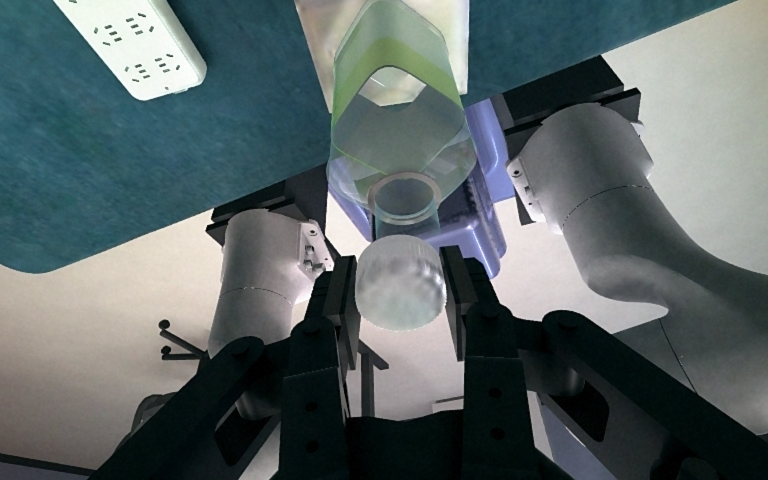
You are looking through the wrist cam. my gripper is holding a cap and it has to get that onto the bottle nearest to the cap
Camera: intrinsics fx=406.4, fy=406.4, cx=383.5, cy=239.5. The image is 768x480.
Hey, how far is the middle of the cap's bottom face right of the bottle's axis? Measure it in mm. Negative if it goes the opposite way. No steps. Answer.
-4.7
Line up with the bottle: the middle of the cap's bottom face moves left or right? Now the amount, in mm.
Right, 4.7 mm
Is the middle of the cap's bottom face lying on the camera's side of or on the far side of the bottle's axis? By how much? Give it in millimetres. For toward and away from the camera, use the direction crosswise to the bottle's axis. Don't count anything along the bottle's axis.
Far side, 0.5 mm
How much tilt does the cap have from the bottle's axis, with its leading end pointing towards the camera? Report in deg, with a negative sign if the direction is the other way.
-16
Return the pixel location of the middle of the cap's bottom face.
(399, 269)
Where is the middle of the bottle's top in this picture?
(404, 200)
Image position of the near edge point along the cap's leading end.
(395, 234)
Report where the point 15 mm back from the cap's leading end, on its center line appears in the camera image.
(400, 296)
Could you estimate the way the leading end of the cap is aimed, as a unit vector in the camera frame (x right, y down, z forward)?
[-0.01, -0.58, 0.82]
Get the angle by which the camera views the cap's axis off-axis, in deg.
39 deg
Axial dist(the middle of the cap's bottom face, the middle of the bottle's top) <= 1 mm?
No
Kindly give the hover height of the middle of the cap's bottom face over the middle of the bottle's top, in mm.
35.1 mm
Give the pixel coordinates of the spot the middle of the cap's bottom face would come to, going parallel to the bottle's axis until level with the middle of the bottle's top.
(393, 202)
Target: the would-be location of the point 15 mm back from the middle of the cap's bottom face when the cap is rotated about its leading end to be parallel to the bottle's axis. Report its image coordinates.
(401, 303)
